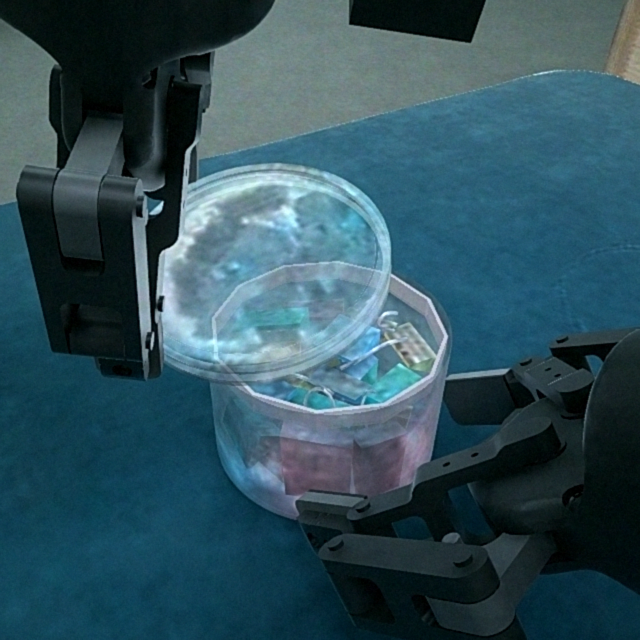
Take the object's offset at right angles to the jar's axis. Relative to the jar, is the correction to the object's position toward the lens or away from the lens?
Toward the lens
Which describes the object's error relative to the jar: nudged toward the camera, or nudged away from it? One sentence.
It's nudged away from the camera.
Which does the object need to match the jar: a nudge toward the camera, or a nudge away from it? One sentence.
It needs a nudge toward the camera.
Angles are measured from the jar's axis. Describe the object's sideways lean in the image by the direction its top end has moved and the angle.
Left, 7.0°
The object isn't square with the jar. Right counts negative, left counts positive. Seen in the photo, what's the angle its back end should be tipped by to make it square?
-7.0°
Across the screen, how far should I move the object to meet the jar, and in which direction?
26.9 mm to the right
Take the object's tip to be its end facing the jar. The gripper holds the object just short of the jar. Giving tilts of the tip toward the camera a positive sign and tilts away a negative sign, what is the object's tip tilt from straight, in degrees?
-13.4°
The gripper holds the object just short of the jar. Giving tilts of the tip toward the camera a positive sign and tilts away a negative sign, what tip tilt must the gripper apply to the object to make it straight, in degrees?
+13.4°
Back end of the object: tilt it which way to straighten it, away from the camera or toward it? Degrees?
Away from the camera, 13.4°
